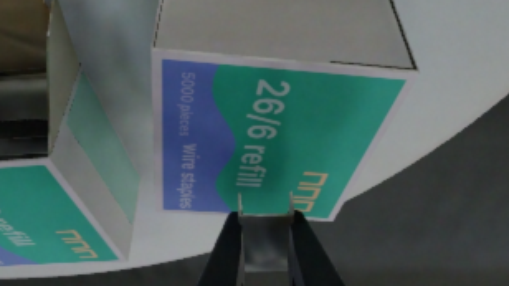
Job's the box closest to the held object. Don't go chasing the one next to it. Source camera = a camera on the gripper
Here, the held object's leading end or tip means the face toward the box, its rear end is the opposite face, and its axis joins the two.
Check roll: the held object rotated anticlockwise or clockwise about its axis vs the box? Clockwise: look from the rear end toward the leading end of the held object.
anticlockwise

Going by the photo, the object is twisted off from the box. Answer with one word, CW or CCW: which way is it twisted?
CCW

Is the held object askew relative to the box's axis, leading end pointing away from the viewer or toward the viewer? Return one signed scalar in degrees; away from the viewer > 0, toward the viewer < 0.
+1.8

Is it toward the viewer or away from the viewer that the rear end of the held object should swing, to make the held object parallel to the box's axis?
away

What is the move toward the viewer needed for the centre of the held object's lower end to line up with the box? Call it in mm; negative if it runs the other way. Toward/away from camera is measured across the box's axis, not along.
+14.4

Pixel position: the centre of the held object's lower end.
(265, 223)

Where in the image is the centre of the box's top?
(263, 156)

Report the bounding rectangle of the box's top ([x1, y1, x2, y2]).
[148, 48, 423, 222]

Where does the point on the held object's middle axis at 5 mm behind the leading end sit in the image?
(266, 242)

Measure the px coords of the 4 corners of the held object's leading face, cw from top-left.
(238, 192), (292, 191), (287, 249), (242, 250)

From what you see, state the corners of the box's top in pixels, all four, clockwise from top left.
(148, 48), (423, 72), (333, 222), (154, 212)

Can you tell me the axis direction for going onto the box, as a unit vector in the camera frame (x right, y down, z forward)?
[-0.01, -0.74, 0.67]

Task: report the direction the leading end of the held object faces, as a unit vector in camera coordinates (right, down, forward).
[-0.01, -0.72, 0.70]

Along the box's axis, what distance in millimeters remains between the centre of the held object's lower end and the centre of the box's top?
10.6 mm

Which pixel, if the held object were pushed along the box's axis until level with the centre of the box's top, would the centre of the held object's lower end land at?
(263, 186)

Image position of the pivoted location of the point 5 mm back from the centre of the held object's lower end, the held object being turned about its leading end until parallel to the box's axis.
(266, 242)
